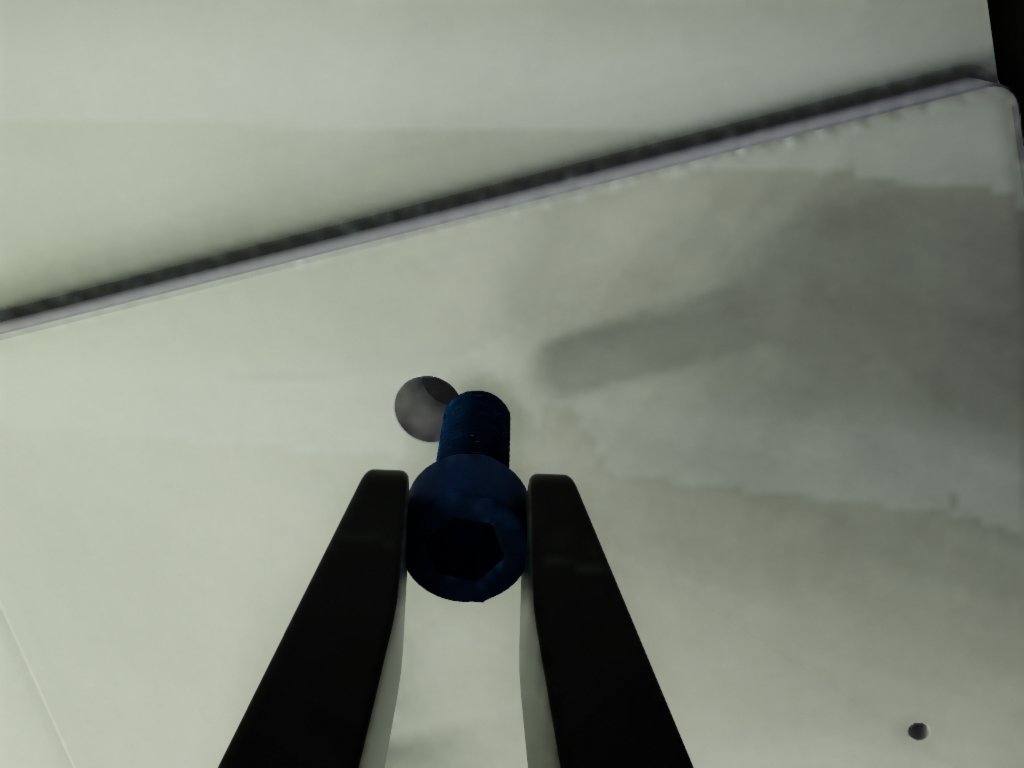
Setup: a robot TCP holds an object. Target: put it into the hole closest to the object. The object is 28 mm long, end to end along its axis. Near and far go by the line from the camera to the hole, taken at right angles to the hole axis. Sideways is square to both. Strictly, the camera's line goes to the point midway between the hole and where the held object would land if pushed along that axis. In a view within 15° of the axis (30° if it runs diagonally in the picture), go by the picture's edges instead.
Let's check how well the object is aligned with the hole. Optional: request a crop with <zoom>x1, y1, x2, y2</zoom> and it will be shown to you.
<zoom>300, 310, 640, 650</zoom>
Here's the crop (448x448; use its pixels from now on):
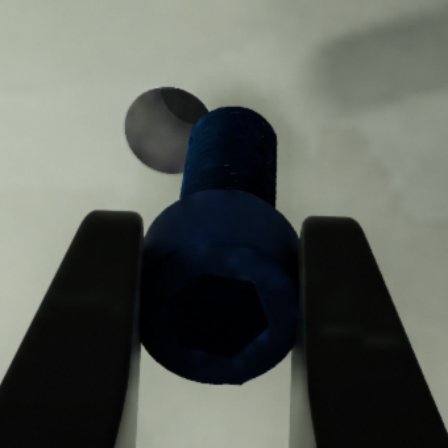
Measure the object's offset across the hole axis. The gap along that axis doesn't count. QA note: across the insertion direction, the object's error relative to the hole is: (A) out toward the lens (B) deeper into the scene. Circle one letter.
A
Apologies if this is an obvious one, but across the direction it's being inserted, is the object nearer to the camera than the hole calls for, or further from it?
nearer
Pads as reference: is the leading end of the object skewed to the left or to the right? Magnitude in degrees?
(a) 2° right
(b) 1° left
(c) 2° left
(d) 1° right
a
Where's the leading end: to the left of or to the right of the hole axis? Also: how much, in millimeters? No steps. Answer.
6 mm right
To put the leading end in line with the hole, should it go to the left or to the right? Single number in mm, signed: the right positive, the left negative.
-6
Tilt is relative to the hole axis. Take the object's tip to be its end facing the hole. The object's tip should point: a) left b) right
b
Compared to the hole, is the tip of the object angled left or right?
Left.
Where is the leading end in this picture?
[232, 144]
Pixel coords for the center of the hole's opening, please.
[169, 131]
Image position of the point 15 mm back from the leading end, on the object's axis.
[225, 225]
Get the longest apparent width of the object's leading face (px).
89
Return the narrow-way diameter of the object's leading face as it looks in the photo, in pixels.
79
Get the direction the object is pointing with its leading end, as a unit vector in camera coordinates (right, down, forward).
[0.01, -0.41, 0.91]
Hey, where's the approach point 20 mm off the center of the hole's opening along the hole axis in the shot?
[115, 211]
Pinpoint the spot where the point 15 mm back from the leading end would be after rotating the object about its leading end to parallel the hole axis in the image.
[197, 209]
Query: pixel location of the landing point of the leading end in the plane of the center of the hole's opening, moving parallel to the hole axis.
[251, 109]
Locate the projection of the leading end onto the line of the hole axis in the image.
[145, 166]
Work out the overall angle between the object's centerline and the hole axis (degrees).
10
